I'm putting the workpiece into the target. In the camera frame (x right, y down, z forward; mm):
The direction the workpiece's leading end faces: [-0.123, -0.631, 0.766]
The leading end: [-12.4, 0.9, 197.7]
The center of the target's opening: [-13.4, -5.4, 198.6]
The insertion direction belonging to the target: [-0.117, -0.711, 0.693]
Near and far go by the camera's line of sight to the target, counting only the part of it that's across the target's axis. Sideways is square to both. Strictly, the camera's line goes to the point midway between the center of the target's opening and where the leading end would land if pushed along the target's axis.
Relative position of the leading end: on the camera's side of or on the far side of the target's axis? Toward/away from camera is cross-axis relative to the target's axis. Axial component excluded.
far side
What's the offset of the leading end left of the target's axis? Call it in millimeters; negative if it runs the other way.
0
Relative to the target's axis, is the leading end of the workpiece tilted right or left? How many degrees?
left, 1°
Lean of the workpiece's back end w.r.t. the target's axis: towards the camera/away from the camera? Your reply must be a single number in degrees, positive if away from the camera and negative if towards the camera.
-6
